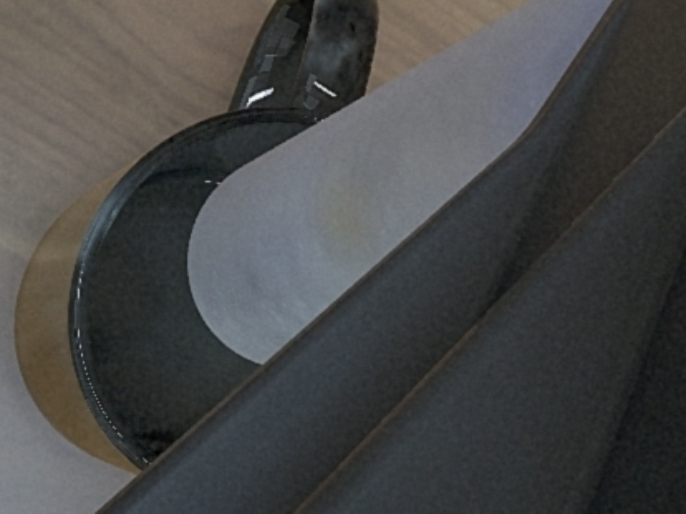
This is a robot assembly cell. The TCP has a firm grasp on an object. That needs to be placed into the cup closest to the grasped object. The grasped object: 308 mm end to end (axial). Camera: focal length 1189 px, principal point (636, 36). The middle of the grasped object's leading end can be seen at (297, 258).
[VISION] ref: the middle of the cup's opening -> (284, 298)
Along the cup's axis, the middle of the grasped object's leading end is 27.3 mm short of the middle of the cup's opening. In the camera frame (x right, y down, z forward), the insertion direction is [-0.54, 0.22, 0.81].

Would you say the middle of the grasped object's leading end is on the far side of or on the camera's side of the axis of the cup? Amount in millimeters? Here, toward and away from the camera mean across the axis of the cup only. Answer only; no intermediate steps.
Camera's side, 4.5 mm
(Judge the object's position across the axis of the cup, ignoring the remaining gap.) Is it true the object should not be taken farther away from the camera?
No
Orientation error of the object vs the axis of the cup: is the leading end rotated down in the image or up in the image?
Down
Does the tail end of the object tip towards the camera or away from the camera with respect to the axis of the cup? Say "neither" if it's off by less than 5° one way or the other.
neither
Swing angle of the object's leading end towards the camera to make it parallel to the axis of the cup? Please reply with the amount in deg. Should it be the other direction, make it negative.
-1
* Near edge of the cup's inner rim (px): (86, 333)
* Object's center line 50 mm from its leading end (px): (387, 230)
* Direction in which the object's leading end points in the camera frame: [-0.55, 0.25, 0.80]
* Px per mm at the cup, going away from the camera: 4.3
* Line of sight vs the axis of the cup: 17°
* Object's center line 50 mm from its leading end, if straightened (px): (383, 240)
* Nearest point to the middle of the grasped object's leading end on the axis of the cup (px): (322, 293)
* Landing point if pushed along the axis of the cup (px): (261, 266)
